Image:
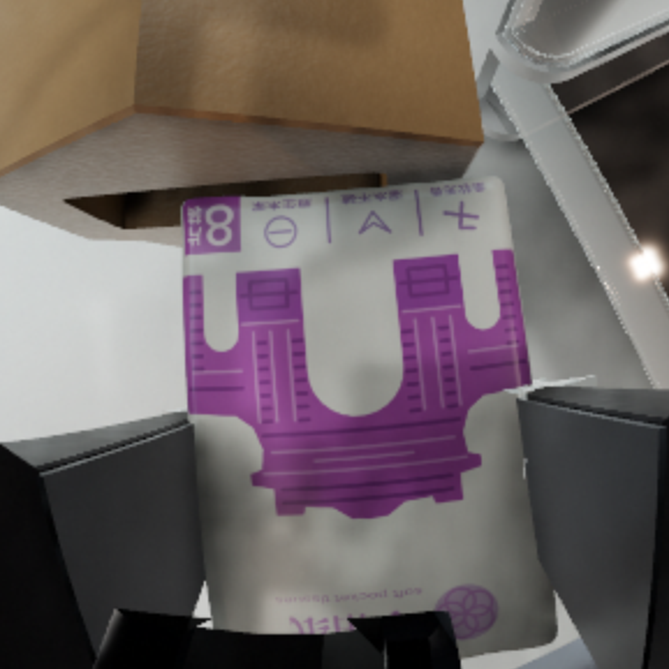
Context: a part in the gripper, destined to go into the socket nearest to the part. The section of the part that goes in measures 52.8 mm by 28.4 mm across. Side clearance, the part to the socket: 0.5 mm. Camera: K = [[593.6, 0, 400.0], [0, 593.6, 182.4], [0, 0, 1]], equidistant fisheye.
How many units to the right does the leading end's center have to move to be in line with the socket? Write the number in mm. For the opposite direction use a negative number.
-19.5
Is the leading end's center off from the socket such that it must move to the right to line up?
no
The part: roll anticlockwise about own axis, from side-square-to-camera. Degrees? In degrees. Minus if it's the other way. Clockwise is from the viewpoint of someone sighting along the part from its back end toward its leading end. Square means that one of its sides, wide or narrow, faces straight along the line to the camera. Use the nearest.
+1
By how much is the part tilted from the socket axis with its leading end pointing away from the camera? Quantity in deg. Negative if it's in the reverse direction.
+6
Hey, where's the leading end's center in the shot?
(343, 208)
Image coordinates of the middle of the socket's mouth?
(232, 205)
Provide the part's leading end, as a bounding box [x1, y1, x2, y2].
[176, 168, 504, 239]
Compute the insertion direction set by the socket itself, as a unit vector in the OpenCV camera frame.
[-0.10, -0.97, 0.24]
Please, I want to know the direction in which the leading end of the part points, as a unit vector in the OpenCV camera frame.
[-0.10, -0.94, 0.33]
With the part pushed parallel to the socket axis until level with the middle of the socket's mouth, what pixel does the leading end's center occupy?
(343, 200)
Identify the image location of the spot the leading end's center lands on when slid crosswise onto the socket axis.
(232, 213)
